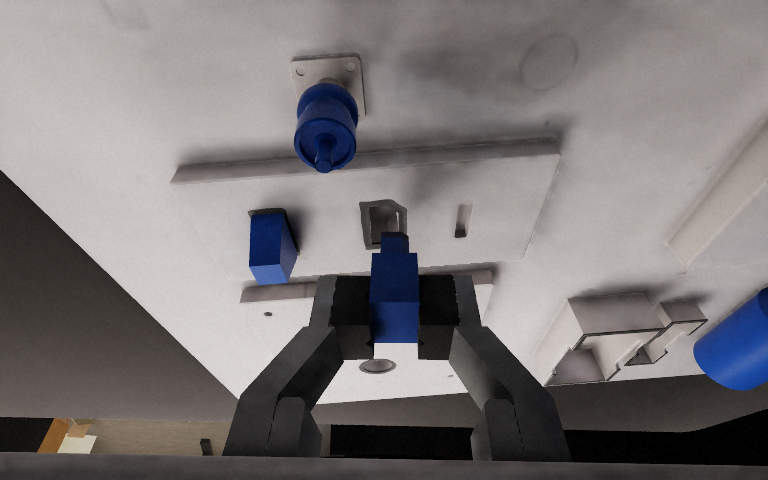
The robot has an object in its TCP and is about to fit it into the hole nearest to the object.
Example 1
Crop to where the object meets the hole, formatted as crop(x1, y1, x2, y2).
crop(280, 180, 500, 400)
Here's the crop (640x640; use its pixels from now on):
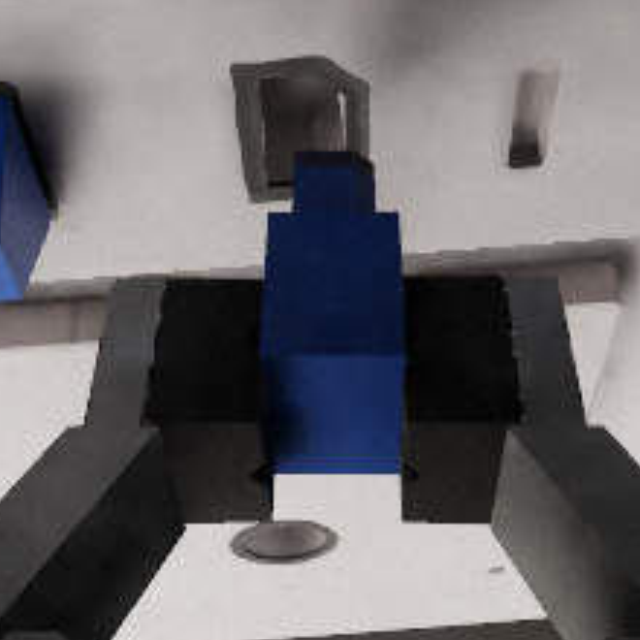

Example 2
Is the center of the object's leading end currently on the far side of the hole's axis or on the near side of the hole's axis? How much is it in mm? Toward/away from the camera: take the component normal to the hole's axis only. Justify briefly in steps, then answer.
Leading end at x=336, y=204, hole at x=303, y=134
Gap along the axis ≈ 13.5 mm
Pushed straight in, it lands at x=326, y=115
Its miss has a component of 16.9 px to the near side
Scale that way ≈ 6.0 px/mm
Offset = 16.9 / 6.0 = 2.8 mm
Answer: 2.8 mm to the near side

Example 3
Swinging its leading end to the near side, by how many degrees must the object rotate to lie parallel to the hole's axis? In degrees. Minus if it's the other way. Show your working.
Leading end at x=336, y=204
20 mm back along its center line: x=335, y=363
If it were straight, that would be at x=353, y=365
The difference has a component of 2.8 px to the near side
At about 5.61 px/mm, that's 2.8 / 5.61 = 0.5 mm
Its rear end leans asin(0.5 / 20) = 1° that way, so its leading end points to the far side
Answer: 1

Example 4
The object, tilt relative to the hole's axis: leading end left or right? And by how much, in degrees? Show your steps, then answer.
Leading end at x=336, y=204
20 mm back along its center line: x=335, y=363
If it were straight, that would be at x=353, y=365
The difference has a component of 17.6 px left
At about 10.61 px/mm, that's 17.6 / 10.61 = 1.7 mm
Its rear end leans asin(1.7 / 20) = 5° that way, so its leading end points right
Answer: 5° right

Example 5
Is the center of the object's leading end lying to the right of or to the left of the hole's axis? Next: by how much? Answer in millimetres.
2.9 mm right

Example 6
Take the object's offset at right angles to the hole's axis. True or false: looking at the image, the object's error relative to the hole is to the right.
True
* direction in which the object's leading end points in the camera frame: [0.03, -0.73, 0.68]
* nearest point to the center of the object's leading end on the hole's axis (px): x=311, y=223
